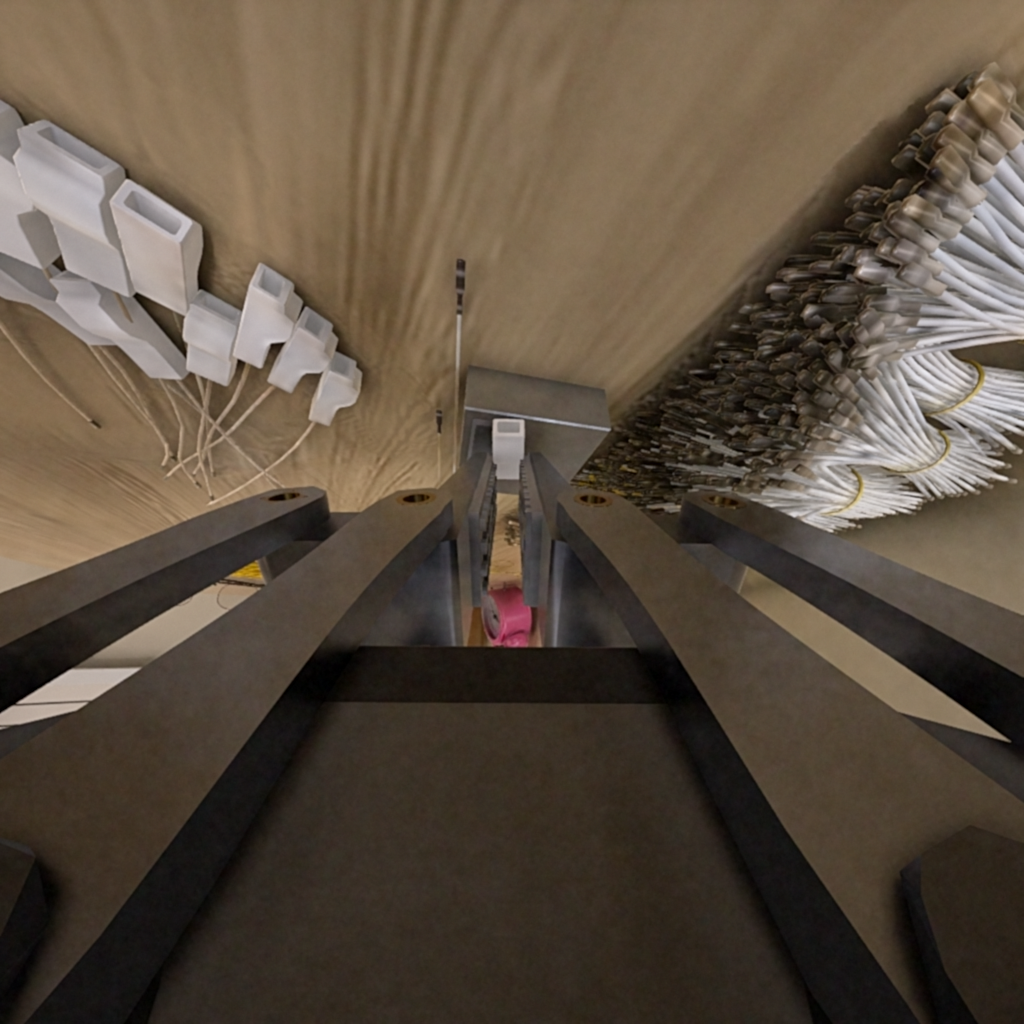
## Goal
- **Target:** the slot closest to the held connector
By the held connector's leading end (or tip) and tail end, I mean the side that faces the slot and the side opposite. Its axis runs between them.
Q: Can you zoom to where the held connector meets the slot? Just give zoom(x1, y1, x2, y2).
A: zoom(440, 300, 620, 480)
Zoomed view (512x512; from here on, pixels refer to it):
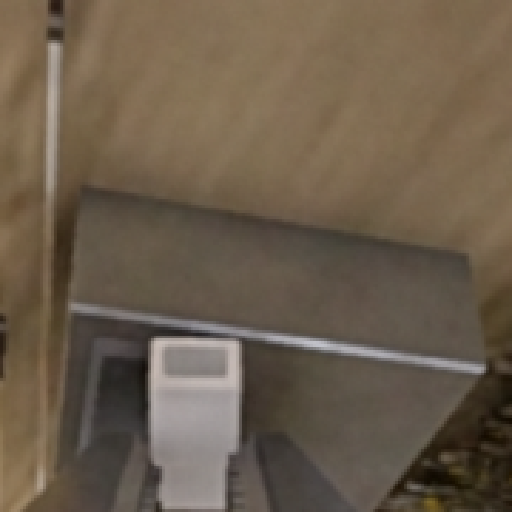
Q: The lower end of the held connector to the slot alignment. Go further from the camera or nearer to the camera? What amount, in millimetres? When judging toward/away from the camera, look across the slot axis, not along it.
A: 11 mm further
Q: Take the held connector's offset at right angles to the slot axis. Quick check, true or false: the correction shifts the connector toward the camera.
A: False
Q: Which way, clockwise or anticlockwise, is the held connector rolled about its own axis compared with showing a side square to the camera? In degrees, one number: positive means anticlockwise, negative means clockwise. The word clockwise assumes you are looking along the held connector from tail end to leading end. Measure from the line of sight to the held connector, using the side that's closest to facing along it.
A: 0
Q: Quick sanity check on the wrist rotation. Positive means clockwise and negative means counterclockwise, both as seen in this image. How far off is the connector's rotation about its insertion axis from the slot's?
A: -11°
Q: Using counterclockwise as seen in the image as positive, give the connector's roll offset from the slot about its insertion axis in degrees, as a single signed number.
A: 11
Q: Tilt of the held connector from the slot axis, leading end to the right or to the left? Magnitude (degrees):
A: 0 degrees
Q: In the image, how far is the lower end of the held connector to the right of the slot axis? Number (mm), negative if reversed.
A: 7
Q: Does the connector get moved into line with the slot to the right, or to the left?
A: left
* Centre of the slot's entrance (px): (142, 434)
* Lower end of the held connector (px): (194, 410)
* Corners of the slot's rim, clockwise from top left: (102, 353), (217, 370), (172, 496), (81, 486)
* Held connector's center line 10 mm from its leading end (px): (193, 478)
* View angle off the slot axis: 55 degrees
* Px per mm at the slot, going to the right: 7.3
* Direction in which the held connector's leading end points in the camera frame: [0.01, -0.91, 0.41]
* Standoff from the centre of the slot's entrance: 3 mm
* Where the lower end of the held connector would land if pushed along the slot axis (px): (195, 388)
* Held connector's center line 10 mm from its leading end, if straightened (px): (194, 478)
